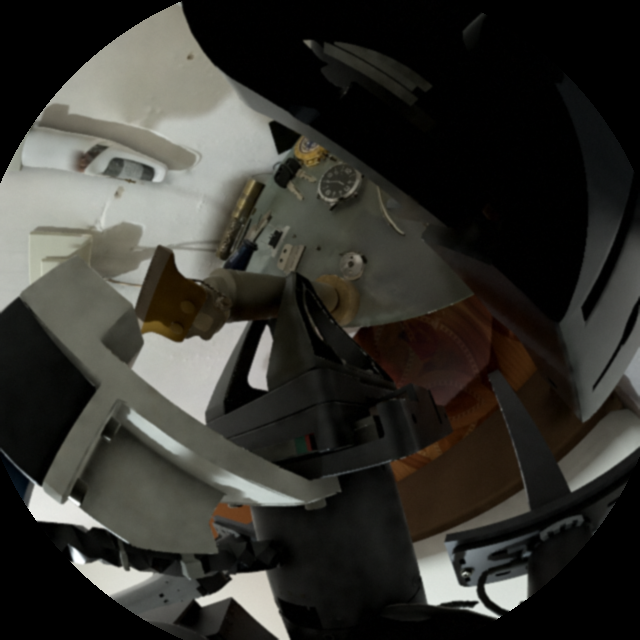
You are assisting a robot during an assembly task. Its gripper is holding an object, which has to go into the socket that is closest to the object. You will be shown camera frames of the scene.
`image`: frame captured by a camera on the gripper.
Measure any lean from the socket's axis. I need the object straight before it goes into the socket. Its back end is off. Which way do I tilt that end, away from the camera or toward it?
Away from the camera.
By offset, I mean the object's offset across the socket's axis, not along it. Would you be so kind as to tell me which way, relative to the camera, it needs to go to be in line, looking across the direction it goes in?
Away from the camera
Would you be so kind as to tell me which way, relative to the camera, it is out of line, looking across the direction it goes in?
Toward the camera
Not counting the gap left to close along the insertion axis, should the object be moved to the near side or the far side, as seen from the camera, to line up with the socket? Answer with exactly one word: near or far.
far
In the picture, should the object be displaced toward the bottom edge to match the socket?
Yes
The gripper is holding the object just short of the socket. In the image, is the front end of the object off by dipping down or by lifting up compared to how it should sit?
up
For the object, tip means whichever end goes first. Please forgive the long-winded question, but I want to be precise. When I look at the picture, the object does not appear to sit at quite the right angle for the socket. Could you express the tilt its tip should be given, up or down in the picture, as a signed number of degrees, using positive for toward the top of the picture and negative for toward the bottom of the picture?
-3.6°
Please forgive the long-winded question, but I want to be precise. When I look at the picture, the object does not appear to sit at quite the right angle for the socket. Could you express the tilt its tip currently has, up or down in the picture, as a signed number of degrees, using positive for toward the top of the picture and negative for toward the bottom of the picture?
+3.6°
